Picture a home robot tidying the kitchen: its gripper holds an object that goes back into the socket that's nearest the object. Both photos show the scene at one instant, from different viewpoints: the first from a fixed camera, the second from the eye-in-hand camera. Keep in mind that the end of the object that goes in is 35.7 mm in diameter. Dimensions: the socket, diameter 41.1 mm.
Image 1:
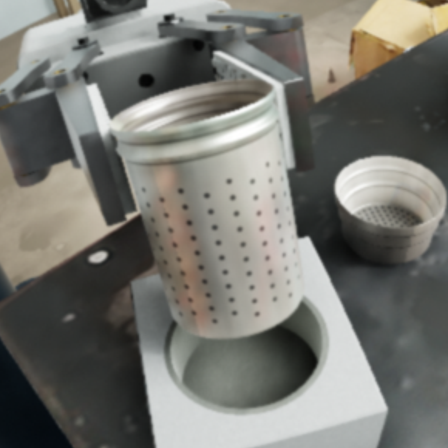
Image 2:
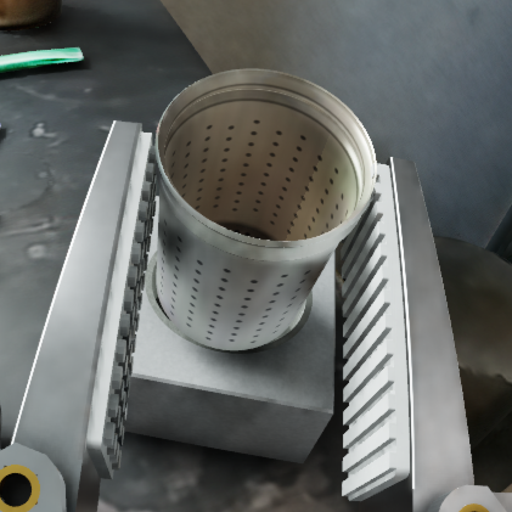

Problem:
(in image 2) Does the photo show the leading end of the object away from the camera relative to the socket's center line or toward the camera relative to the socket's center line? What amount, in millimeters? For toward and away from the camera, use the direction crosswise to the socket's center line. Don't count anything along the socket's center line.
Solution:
Toward, 7.7 mm
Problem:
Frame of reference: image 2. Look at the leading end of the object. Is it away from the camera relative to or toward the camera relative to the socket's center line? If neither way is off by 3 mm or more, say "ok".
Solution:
Toward
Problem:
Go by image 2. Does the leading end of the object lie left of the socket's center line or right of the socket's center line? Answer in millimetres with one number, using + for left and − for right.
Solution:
0.2
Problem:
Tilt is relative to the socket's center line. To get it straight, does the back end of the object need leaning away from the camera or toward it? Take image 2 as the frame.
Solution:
Away from the camera
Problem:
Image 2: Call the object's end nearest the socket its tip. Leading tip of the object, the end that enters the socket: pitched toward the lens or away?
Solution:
Away
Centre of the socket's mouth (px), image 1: (245, 341)
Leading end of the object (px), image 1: (238, 300)
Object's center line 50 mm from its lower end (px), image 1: (194, 118)
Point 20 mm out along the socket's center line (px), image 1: (238, 292)
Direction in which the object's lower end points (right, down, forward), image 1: [0.27, 0.79, 0.54]
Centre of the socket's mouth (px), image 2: (230, 284)
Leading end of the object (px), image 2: (229, 284)
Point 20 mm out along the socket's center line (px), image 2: (242, 228)
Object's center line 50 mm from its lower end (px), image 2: (266, 159)
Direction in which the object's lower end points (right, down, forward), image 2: [-0.08, 0.32, 0.94]
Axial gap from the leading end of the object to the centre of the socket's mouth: 8.3 mm
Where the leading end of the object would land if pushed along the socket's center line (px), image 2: (224, 305)
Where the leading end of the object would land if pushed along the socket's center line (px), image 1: (241, 319)
